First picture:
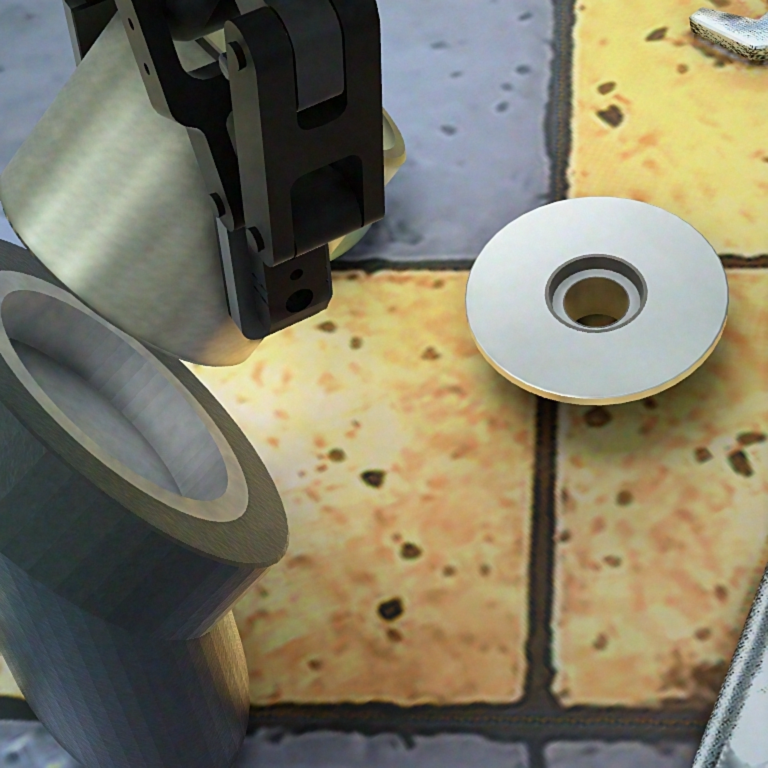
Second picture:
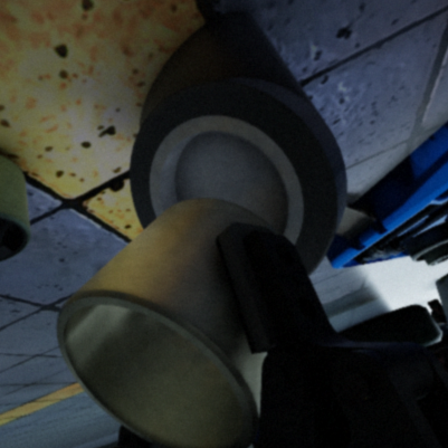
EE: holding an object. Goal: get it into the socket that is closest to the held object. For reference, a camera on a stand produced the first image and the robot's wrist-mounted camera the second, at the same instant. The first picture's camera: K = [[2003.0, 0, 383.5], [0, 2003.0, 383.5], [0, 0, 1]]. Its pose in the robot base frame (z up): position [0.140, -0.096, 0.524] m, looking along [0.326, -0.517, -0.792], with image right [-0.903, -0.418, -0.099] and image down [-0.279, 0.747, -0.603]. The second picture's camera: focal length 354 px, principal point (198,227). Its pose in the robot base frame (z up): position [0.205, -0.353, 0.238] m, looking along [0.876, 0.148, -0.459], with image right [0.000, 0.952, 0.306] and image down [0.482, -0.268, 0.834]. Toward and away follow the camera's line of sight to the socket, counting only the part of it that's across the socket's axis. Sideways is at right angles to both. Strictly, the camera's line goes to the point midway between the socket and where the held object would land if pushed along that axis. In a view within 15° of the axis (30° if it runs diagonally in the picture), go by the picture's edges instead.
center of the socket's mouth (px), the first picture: (117,393)
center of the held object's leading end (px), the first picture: (125,266)
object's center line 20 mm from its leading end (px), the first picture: (176,200)
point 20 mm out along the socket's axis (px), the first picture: (172,334)
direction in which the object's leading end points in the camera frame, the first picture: [-0.61, 0.73, 0.32]
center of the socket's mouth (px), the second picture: (218,202)
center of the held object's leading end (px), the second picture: (219,269)
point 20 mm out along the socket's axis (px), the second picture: (198,218)
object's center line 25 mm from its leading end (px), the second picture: (195,307)
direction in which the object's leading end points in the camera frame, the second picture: [0.41, -0.48, 0.78]
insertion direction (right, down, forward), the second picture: [0.48, -0.39, 0.78]
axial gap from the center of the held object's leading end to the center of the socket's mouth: 29 mm
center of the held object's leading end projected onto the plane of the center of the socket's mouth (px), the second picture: (244,241)
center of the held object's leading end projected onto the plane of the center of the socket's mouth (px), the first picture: (45,355)
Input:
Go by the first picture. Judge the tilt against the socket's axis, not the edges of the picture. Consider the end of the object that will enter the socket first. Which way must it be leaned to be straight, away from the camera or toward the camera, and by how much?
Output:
Toward the camera, 5°
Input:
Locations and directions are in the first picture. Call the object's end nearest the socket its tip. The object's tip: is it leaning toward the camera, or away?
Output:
away
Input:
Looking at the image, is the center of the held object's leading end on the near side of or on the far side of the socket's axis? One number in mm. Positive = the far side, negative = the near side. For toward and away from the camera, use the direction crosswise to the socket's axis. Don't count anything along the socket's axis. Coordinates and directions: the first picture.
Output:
-14
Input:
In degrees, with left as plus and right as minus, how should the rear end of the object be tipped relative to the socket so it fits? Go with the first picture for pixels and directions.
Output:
-5°
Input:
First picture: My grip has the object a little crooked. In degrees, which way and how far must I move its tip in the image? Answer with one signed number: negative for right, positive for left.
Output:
5°
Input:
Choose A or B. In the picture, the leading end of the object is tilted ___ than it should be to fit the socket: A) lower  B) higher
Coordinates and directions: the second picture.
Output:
B
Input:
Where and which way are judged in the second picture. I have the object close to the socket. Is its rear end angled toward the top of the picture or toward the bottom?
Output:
Bottom
